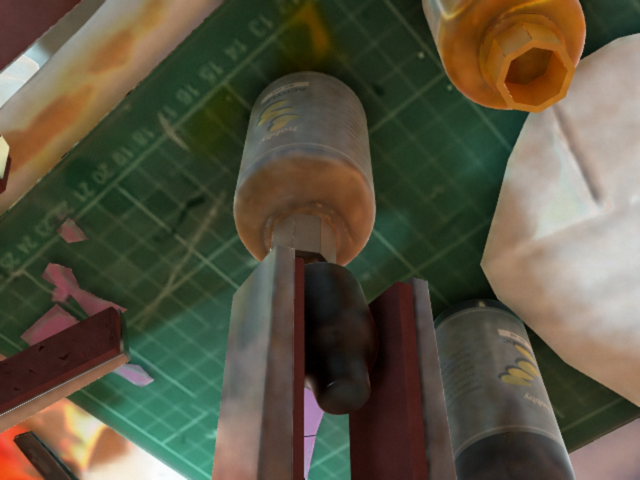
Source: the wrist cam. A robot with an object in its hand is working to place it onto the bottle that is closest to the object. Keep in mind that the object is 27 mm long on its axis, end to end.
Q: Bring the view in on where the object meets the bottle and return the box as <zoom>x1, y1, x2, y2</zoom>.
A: <zoom>180, 160, 450, 430</zoom>
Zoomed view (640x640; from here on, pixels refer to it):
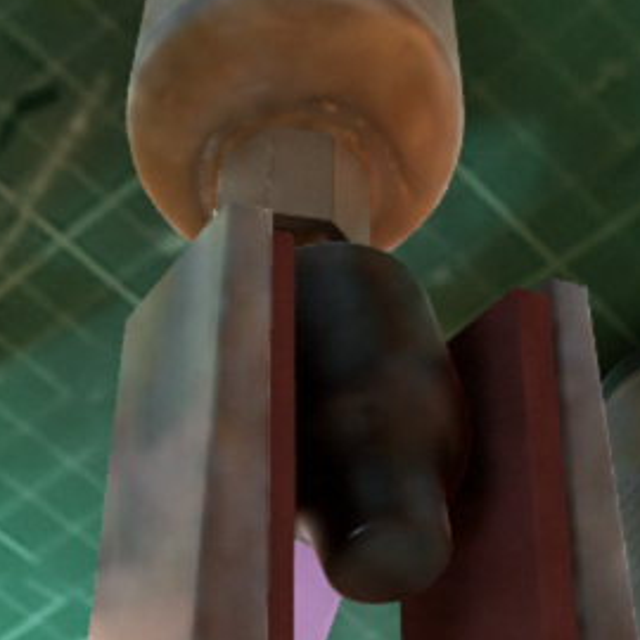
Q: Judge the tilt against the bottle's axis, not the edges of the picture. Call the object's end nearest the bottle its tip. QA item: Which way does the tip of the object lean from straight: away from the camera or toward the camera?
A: The tip leans 3° toward the camera.
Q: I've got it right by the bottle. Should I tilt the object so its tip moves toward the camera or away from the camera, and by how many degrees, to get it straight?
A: Tip away from the camera, 3°
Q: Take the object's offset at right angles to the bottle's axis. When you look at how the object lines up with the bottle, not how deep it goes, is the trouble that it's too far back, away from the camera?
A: Yes
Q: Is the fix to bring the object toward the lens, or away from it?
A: Toward the lens, 1 mm.
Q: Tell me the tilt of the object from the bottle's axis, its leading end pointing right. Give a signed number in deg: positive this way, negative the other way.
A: -12
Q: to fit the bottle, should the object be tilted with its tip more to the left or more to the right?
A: right
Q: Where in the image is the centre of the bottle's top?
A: (287, 280)
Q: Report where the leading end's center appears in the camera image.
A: (319, 328)
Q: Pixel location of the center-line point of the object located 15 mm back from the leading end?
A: (356, 450)
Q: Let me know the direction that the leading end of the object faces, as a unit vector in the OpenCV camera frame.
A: [-0.20, -0.58, 0.79]
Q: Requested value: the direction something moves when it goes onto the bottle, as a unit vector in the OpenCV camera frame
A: [0.01, -0.55, 0.84]
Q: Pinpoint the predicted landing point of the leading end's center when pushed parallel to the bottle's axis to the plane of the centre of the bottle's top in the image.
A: (320, 294)
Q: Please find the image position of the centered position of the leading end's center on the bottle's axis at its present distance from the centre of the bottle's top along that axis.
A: (285, 314)
